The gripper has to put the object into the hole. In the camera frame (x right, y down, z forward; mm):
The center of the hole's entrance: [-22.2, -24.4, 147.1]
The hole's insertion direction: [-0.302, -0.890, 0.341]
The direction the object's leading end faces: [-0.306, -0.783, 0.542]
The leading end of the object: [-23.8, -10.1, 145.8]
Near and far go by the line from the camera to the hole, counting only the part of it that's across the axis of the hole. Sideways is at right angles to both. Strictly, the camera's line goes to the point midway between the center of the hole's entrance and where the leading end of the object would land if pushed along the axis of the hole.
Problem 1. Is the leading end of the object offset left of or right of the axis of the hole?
Left
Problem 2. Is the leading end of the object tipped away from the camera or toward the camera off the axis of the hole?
Away
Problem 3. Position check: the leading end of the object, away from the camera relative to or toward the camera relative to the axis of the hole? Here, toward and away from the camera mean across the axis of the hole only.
Away
